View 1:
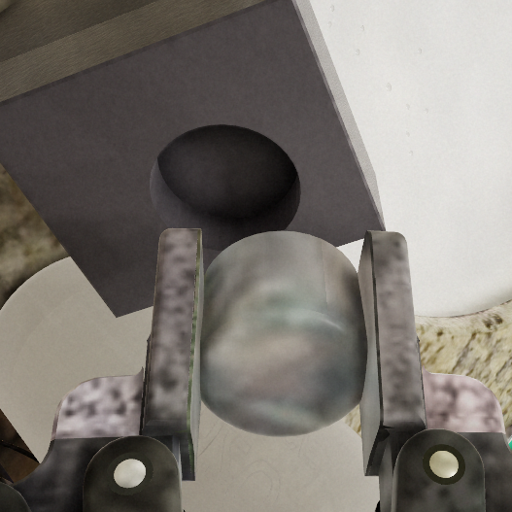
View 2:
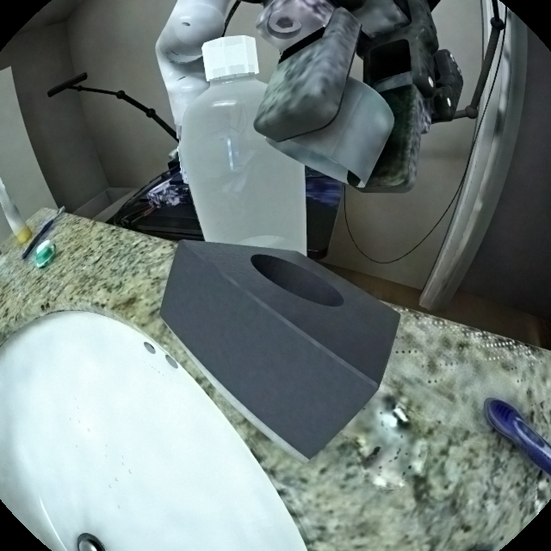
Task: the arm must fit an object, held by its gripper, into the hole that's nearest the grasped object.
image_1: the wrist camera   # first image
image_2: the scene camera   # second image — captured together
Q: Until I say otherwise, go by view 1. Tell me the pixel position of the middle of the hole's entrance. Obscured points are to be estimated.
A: (225, 191)

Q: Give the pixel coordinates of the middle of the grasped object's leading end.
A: (281, 298)

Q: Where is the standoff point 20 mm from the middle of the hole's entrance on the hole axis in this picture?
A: (221, 246)

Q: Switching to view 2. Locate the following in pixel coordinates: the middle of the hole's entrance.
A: (298, 277)

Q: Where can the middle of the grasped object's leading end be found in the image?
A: (314, 162)

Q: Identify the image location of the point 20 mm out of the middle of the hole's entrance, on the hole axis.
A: (326, 221)

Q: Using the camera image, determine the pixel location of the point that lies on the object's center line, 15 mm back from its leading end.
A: (336, 118)

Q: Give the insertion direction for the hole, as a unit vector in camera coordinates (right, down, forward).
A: [-0.41, 0.87, 0.29]

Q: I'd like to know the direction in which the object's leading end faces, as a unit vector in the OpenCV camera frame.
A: [-0.42, 0.85, 0.32]

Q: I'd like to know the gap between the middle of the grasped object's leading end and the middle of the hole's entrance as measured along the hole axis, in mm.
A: 34.0

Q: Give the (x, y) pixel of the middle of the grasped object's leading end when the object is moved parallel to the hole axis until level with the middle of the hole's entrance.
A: (265, 268)

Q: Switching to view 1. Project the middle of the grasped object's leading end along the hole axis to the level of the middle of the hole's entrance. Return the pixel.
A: (280, 199)

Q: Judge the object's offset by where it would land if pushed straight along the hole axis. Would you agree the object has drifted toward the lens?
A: No

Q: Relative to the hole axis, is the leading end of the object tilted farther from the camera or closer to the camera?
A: farther

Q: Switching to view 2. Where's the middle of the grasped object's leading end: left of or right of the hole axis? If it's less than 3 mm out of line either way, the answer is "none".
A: left

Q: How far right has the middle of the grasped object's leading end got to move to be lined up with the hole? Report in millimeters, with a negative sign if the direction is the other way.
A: 10.3
